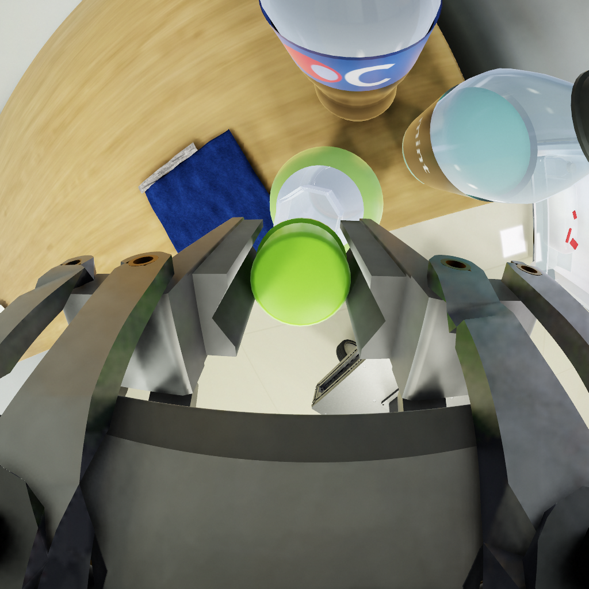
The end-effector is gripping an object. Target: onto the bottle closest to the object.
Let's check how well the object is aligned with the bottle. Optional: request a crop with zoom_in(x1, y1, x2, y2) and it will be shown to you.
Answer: zoom_in(170, 180, 400, 410)
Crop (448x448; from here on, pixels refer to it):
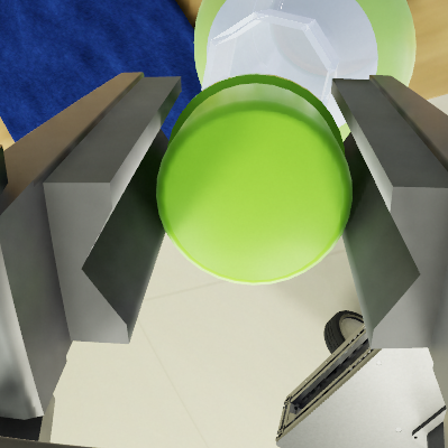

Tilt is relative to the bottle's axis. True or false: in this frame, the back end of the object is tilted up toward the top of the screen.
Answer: True

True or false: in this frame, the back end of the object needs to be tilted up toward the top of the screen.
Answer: False

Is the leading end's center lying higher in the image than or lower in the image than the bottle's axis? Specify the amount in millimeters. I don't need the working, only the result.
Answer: Lower, 13.7 mm

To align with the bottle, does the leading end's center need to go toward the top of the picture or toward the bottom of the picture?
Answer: Up

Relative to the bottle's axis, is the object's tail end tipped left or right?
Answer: Right

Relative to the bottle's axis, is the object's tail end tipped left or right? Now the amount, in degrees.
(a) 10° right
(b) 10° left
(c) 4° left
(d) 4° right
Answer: a

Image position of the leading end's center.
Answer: (255, 160)

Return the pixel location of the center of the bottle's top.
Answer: (266, 79)

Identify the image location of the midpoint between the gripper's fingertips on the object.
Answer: (255, 129)

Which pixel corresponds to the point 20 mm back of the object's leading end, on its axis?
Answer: (254, 195)

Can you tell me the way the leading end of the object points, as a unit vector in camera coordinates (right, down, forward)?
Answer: [0.04, -0.37, 0.93]

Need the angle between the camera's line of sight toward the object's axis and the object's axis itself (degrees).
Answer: 15°

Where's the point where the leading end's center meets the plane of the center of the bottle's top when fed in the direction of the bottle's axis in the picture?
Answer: (264, 146)
